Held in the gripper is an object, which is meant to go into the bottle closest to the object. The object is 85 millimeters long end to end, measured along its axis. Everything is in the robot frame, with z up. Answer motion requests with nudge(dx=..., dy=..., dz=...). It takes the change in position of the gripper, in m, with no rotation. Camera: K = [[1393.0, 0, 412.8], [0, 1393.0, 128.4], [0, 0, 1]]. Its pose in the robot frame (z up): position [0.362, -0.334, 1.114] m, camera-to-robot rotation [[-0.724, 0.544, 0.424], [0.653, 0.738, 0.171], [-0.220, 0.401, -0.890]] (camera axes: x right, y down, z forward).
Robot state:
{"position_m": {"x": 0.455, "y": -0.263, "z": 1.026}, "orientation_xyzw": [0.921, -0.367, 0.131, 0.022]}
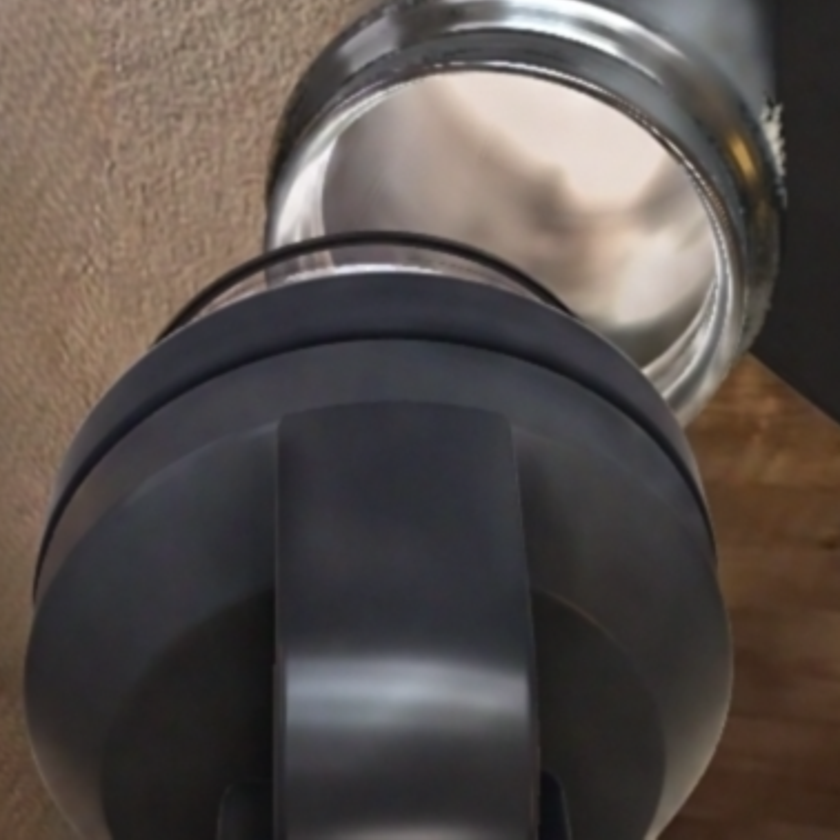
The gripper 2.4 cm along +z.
nudge(dx=0.000, dy=0.000, dz=0.024)

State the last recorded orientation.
[0.921, -0.367, 0.131, 0.022]

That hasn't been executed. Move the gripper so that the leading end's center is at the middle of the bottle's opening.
nudge(dx=-0.014, dy=0.001, dz=-0.031)
